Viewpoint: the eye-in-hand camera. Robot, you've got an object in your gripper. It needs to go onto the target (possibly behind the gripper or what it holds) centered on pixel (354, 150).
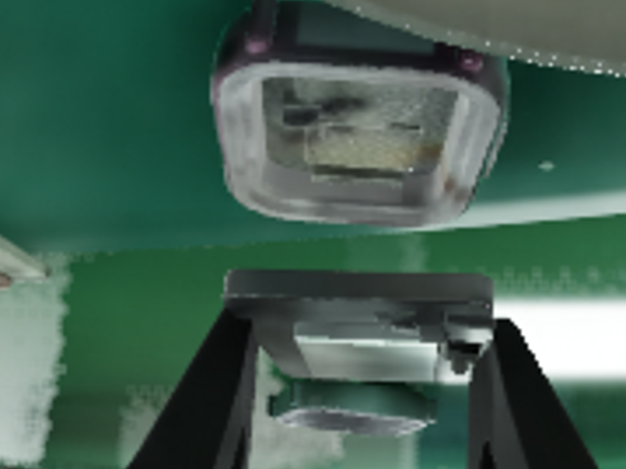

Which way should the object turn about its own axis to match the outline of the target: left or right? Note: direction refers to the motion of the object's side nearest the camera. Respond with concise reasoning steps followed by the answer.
Across its leading end, its midline runs from (258, 317) to (492, 323)
Matched to the target, that would run from (255, 312) to (490, 329)
So it's rolled about 10° left
So: Right
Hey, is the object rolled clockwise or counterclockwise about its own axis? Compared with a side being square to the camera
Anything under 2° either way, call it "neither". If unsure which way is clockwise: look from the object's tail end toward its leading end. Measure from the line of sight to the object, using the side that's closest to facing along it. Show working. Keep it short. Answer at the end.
Across its leading end, its midline runs from (258, 317) to (492, 323)
Square to the camera, that would run from (256, 313) to (491, 327)
So it's rolled about 7° counterclockwise
So: Counterclockwise
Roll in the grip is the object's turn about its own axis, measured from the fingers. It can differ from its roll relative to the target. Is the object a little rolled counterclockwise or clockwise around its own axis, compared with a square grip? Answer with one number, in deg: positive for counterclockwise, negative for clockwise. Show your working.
Across its leading end, its midline runs from (258, 317) to (492, 323)
Square in the fingers, that would run from (255, 311) to (490, 329)
So it's rolled about 10° counterclockwise
So: 10
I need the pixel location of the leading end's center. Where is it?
(373, 321)
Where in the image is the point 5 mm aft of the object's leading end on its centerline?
(371, 361)
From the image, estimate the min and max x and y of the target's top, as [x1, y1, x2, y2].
[237, 65, 479, 212]
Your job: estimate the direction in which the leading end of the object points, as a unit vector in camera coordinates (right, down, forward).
[0.05, -0.88, 0.48]
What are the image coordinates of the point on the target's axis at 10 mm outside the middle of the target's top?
(349, 220)
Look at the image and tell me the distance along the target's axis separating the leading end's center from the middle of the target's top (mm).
22.4
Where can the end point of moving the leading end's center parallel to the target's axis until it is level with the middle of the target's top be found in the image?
(381, 158)
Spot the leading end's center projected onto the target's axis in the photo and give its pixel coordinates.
(344, 315)
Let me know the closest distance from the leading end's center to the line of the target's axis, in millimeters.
4.2
